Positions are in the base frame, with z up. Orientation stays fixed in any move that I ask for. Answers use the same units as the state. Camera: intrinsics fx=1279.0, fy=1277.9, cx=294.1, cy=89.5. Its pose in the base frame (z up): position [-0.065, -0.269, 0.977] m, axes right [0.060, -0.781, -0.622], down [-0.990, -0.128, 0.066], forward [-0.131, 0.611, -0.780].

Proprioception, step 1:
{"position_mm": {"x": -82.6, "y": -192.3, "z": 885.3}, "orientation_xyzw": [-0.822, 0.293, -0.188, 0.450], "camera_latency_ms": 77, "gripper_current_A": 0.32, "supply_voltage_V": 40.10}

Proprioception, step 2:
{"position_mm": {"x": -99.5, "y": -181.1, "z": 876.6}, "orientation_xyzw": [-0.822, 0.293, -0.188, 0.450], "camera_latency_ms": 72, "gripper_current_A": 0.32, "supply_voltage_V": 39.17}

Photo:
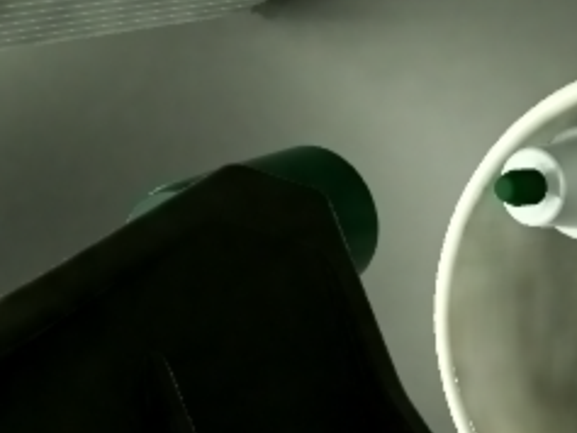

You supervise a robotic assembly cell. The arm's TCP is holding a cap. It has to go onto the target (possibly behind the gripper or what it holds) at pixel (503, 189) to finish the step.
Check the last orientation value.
[-0.822, 0.293, -0.188, 0.450]
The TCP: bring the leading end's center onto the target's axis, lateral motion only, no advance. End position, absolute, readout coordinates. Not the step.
{"x": -100.2, "y": -185.9, "z": 876.6}
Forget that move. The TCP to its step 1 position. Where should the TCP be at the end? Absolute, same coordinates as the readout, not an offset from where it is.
{"x": -82.6, "y": -192.3, "z": 885.3}
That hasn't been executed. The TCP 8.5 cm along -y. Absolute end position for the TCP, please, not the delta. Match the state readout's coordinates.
{"x": -99.5, "y": -266.1, "z": 876.6}
